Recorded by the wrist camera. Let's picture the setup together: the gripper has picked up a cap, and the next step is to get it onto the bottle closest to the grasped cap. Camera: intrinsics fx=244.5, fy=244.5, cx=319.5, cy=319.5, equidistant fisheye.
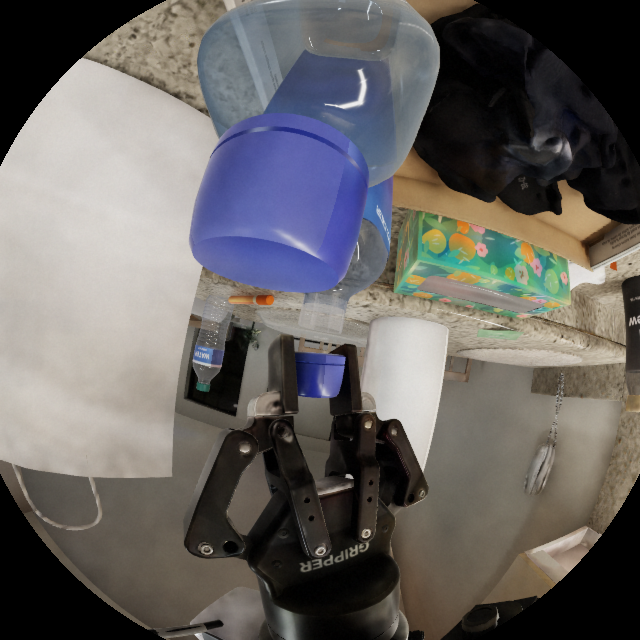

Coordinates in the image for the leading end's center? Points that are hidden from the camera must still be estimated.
(315, 353)
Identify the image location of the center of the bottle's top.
(320, 328)
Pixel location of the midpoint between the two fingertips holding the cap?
(312, 345)
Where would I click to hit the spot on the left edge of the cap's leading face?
(285, 351)
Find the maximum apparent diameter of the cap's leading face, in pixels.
60
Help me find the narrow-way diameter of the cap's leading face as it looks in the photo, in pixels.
2
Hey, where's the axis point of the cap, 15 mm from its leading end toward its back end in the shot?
(313, 381)
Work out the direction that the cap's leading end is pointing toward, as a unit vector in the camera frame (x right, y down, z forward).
[0.07, -0.98, 0.17]
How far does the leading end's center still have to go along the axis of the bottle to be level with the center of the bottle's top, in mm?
14 mm
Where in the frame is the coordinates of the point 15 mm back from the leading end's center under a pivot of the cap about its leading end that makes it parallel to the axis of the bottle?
(310, 381)
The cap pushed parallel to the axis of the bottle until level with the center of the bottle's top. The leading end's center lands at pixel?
(320, 327)
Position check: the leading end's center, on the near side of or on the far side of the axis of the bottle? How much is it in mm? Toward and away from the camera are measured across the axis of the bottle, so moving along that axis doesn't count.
Unclear from this view: somewhere between 23 mm to the near side and 3 mm to the near side. A closer look or another angle would help.
